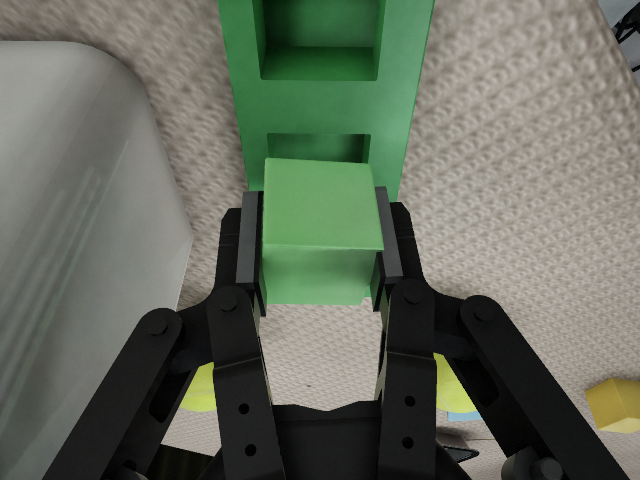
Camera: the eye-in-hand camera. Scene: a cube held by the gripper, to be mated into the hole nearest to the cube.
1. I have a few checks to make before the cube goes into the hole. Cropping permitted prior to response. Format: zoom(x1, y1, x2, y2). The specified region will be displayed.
zoom(190, 90, 470, 370)
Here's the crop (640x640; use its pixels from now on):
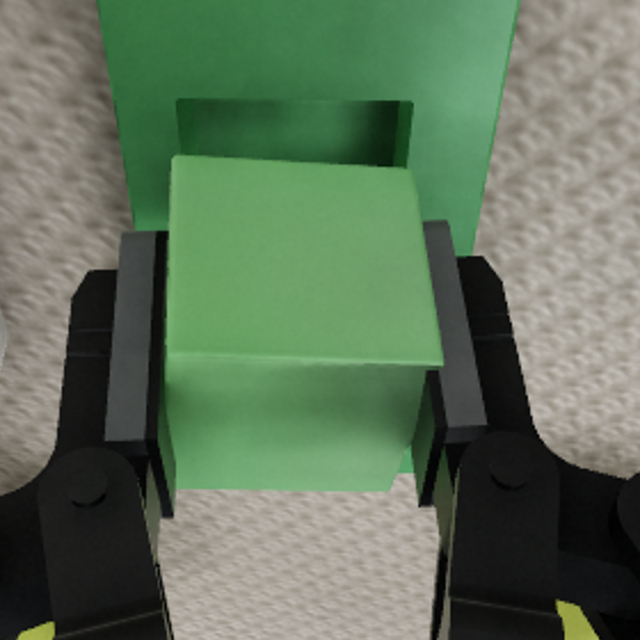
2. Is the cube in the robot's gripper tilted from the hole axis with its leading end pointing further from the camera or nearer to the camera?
Nearer
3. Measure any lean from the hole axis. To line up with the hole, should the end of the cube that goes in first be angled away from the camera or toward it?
away
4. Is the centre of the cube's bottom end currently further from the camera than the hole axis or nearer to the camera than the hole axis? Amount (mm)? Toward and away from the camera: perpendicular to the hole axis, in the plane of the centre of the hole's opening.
Nearer, 2.3 mm
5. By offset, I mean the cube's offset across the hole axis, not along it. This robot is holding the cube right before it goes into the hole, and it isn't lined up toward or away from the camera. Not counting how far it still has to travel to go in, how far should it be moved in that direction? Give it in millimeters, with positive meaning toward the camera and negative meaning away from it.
-2.3 mm
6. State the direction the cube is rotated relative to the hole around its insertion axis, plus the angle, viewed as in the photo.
clockwise, 7°
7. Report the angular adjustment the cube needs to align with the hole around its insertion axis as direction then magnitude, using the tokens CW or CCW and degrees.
CCW 7
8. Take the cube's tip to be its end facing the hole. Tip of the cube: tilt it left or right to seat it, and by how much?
Right by 4°
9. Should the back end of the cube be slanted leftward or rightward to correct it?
It should be slanted leftward.
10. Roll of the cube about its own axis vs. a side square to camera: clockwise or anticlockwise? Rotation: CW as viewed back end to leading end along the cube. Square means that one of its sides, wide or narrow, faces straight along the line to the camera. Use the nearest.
Clockwise
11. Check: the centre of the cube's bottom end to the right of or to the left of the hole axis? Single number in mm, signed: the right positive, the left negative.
-2.0
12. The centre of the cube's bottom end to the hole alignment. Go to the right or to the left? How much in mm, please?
Right, 2.0 mm
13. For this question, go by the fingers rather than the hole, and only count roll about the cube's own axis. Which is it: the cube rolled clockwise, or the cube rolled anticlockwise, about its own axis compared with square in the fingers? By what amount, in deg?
Clockwise, 7 degrees
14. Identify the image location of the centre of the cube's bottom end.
[280, 239]
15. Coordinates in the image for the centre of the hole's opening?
[294, 188]
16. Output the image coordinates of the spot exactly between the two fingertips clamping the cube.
[287, 294]
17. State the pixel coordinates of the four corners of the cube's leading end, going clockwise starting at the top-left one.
[172, 151], [414, 166], [369, 311], [164, 303]
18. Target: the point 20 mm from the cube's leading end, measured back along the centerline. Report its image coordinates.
[286, 340]
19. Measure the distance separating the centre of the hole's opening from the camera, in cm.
18.1 cm
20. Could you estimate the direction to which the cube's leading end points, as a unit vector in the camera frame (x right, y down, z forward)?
[-0.05, -0.81, 0.58]
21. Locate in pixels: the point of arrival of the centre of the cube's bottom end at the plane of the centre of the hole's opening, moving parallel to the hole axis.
[282, 178]
